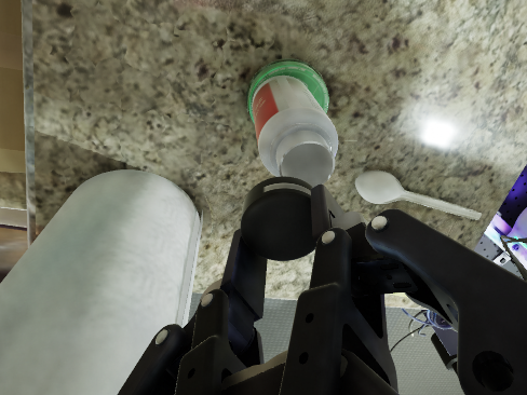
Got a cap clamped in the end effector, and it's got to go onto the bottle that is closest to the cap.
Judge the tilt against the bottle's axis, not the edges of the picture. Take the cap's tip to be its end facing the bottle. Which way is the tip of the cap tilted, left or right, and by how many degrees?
Right, 5 degrees
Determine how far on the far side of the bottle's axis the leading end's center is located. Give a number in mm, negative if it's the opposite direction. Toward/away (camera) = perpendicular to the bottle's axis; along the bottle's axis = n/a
6.2
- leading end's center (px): [282, 209]
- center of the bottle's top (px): [307, 166]
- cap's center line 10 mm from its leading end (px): [283, 223]
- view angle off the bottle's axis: 34°
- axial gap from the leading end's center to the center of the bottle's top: 20.7 mm
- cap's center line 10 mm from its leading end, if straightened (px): [285, 223]
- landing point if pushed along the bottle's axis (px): [277, 185]
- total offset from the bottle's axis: 19.9 mm
